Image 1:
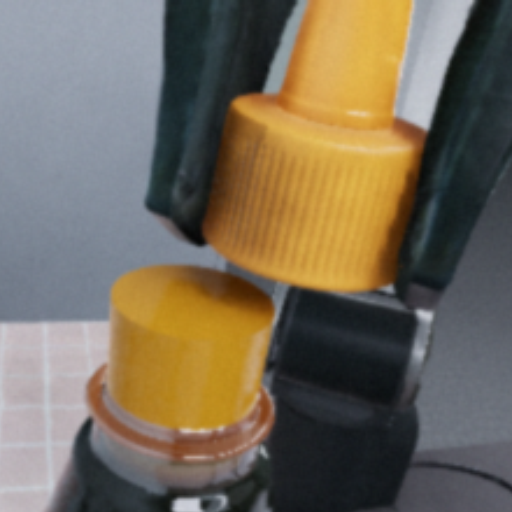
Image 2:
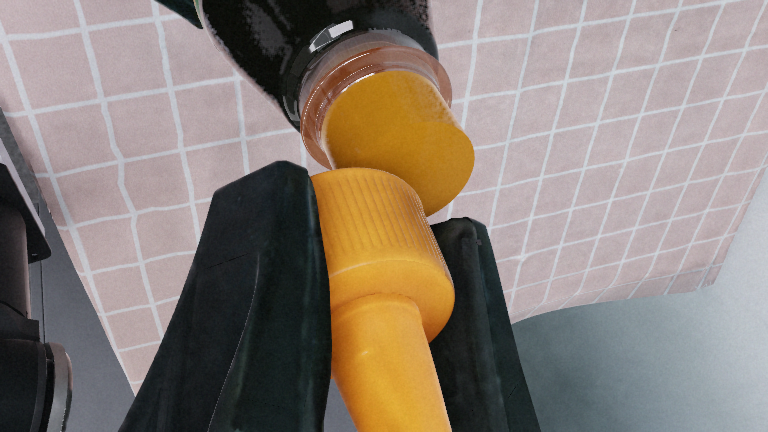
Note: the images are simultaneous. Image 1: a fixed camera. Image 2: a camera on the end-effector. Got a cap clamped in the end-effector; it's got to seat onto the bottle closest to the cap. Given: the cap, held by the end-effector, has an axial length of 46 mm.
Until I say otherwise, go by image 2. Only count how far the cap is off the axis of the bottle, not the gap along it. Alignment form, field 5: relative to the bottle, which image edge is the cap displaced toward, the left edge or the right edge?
Left edge

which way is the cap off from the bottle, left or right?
left

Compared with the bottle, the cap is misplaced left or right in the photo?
Left

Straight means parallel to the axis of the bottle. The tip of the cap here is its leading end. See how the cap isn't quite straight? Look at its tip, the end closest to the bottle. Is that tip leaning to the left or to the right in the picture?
Right

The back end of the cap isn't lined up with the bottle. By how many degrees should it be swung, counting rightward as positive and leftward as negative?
+2°

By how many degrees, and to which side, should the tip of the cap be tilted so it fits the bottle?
2° to the left
